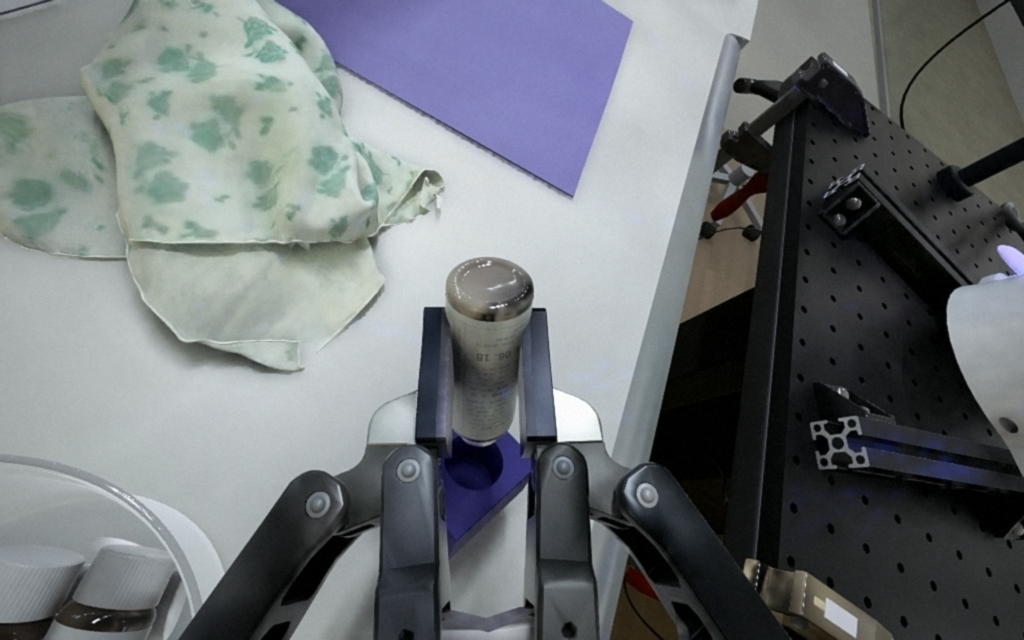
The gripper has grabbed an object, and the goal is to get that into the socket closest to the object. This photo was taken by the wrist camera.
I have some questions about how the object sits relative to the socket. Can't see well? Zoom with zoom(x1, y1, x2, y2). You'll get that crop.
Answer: zoom(310, 200, 660, 550)
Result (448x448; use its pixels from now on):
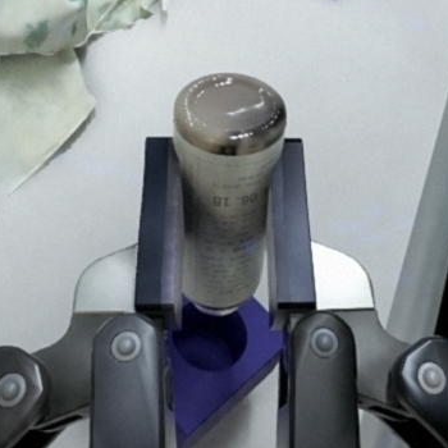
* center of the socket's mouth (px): (210, 333)
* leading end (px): (217, 290)
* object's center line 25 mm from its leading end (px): (221, 237)
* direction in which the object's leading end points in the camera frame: [-0.09, 0.72, 0.69]
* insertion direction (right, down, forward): [-0.27, 0.69, 0.67]
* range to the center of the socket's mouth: 18.8 cm
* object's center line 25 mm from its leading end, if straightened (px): (238, 240)
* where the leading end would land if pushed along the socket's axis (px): (201, 328)
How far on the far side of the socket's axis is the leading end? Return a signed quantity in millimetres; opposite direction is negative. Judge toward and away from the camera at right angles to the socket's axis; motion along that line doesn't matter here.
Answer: 0.2
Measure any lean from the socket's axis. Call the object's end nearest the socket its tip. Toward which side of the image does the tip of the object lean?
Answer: Right
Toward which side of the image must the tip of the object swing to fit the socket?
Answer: Left
